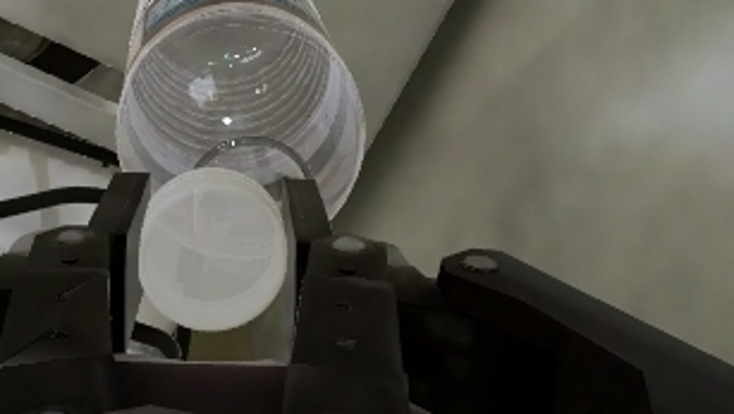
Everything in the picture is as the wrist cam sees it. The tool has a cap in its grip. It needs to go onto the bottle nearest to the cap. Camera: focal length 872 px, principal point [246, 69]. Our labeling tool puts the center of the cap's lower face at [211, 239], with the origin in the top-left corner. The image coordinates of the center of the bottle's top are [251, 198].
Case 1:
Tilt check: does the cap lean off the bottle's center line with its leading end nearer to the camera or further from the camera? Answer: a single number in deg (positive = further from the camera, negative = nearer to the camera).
12
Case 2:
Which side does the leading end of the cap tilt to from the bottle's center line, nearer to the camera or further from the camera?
Further
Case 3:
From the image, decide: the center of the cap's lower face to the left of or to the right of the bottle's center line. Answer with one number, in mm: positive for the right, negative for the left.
-9.0
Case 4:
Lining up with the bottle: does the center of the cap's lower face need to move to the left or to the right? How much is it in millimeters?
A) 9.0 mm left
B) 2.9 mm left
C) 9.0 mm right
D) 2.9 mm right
C
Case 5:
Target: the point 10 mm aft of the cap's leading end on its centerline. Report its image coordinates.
[212, 255]
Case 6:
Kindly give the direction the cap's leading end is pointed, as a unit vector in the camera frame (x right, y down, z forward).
[-0.05, -0.11, 0.99]
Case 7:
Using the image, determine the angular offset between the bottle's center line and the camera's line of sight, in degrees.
27°
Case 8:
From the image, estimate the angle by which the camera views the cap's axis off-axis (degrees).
17°
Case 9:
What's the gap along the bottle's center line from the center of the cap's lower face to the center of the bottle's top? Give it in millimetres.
16.7 mm
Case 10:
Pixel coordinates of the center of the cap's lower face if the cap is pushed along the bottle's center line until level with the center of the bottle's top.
[209, 200]
